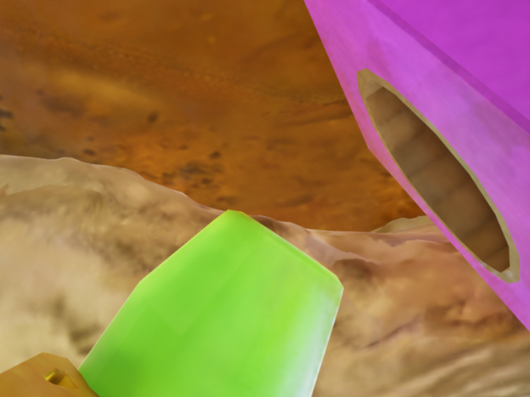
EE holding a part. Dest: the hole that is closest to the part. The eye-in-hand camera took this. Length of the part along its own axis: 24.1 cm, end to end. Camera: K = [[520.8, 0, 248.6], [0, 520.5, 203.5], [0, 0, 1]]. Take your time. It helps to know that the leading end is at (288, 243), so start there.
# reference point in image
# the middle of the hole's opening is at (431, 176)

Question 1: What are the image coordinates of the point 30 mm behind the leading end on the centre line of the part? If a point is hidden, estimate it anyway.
(191, 389)
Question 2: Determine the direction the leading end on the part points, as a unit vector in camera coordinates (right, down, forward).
[0.56, -0.83, 0.04]
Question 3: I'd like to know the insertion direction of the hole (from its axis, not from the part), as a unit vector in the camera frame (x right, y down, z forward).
[0.81, -0.57, -0.10]
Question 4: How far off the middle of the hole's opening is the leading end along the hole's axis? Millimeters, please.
26.4 mm
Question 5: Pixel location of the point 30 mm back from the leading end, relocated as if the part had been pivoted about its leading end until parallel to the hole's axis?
(151, 338)
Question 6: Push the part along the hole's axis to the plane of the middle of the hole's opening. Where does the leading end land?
(418, 154)
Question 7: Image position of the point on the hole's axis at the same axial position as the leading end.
(304, 264)
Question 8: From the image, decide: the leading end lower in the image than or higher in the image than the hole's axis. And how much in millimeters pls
higher, 4.4 mm
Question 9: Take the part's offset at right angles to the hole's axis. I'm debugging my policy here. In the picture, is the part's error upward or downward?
Upward
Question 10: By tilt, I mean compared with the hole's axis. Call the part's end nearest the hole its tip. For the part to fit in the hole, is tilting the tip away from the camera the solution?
No
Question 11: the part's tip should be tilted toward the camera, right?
yes
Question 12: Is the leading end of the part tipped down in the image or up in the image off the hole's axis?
up
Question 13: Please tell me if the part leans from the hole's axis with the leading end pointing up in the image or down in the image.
up
